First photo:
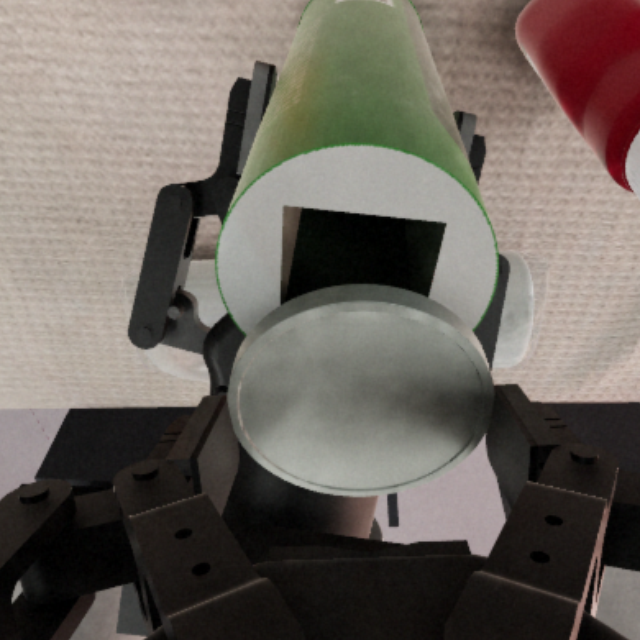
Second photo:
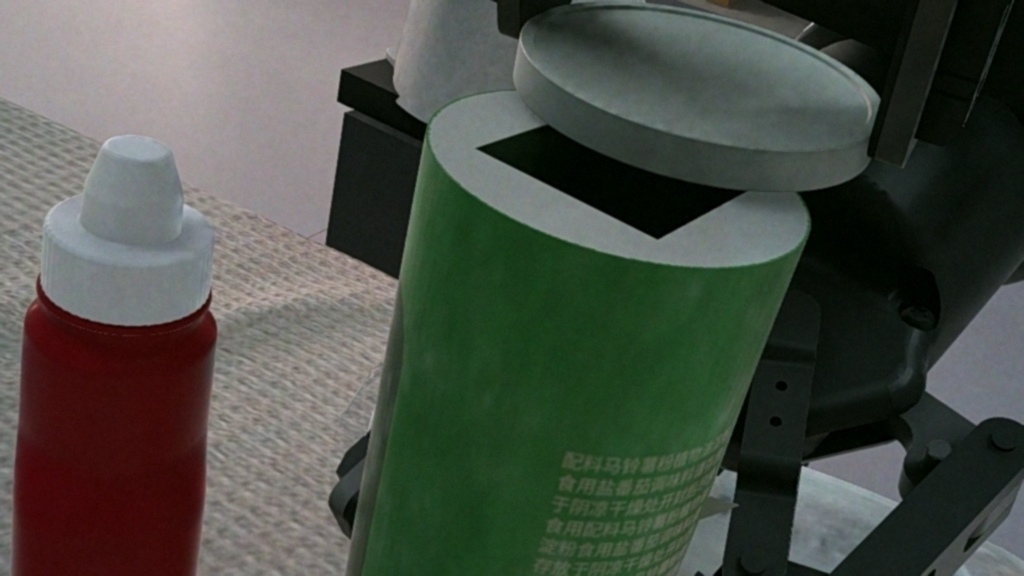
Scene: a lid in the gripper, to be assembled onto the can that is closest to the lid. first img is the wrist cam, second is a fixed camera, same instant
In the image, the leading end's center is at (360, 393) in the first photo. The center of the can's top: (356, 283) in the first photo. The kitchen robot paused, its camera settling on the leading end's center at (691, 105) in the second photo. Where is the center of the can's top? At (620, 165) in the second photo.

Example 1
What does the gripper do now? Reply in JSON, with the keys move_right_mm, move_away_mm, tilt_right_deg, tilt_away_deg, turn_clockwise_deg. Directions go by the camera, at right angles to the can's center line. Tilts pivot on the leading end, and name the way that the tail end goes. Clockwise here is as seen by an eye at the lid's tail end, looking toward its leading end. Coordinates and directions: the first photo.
{"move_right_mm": -0.8, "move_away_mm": -33.9, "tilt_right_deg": -1, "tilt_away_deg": 4, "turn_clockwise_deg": 0}
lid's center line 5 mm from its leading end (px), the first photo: (360, 405)
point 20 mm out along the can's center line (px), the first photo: (356, 338)
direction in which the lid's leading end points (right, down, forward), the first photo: [0.00, -0.63, 0.78]
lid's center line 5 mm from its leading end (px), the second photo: (698, 81)
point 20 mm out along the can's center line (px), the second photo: (651, 52)
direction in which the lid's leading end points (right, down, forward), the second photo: [-0.16, 0.84, 0.52]
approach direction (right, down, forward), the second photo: [-0.20, 0.85, 0.48]
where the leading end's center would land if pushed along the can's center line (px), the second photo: (687, 119)
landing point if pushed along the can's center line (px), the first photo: (360, 385)
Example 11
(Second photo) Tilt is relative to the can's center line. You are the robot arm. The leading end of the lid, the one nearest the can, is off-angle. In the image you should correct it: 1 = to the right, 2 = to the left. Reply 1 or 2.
2
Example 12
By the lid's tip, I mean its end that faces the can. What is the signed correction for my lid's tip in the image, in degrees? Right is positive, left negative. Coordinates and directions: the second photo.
-2°
